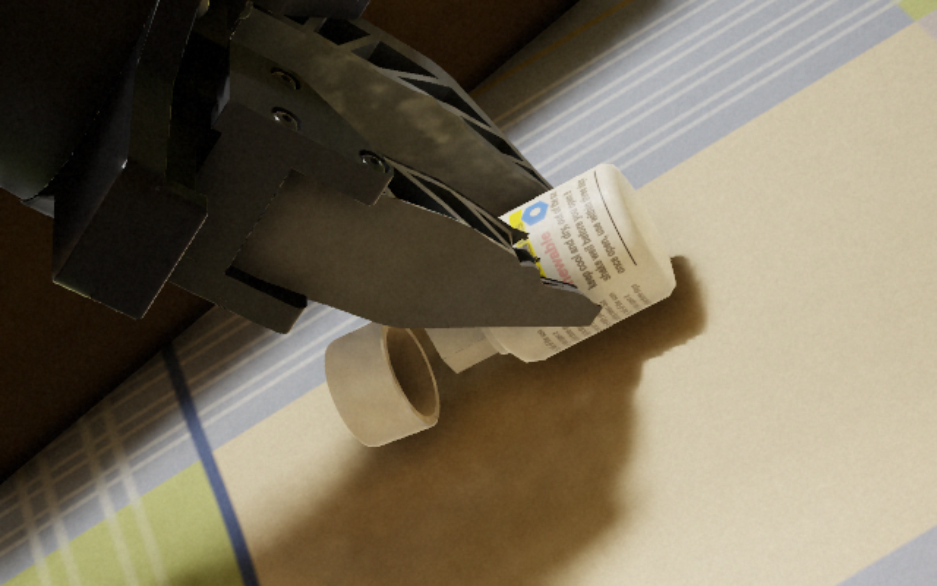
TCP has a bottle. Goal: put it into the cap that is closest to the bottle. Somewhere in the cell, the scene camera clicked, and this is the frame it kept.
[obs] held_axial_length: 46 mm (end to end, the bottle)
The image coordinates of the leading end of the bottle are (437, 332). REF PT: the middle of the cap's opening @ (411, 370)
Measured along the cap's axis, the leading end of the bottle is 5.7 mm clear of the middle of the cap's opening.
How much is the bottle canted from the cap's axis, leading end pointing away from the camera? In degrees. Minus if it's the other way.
-6.4
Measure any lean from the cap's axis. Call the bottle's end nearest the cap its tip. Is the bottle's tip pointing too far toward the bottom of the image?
Yes
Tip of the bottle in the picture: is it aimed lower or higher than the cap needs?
lower
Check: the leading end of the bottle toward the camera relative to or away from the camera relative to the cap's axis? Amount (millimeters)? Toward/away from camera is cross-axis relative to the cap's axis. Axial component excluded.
away, 6.3 mm
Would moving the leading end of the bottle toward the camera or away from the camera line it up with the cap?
toward
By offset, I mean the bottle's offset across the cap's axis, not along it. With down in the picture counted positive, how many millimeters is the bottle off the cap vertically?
-4.8 mm
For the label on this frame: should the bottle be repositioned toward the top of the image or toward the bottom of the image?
Bottom
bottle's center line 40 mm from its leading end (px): (618, 238)
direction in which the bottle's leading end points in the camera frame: [-0.87, 0.45, 0.20]
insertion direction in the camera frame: [-0.88, 0.37, 0.31]
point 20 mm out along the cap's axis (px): (502, 332)
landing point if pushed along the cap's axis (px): (411, 342)
